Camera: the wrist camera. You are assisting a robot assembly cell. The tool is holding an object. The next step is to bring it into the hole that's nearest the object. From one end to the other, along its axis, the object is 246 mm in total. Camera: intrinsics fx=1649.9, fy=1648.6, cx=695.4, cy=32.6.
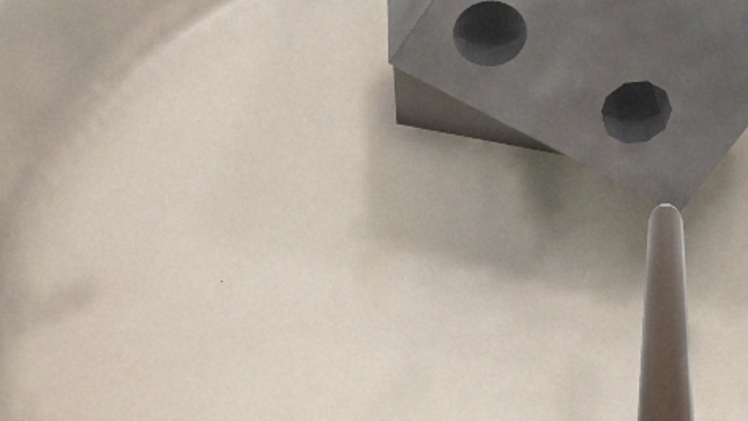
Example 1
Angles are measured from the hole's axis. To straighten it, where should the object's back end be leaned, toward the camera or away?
It should be leaned away from the camera.

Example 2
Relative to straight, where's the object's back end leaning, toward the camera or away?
It's leaning toward the camera.

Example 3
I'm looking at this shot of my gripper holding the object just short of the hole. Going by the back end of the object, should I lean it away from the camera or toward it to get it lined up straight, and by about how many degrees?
Away from the camera, 13°

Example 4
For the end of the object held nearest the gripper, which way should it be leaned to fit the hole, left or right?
right

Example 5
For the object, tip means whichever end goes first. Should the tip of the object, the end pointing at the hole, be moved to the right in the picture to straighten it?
No

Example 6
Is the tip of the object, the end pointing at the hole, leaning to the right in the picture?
Yes

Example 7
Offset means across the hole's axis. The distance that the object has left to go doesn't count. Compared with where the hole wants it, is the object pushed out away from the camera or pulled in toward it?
Pushed out

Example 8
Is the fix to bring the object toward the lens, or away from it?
Toward the lens, 1.8 mm.

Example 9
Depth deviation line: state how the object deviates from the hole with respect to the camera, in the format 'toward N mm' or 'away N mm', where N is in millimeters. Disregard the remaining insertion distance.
away 1.8 mm
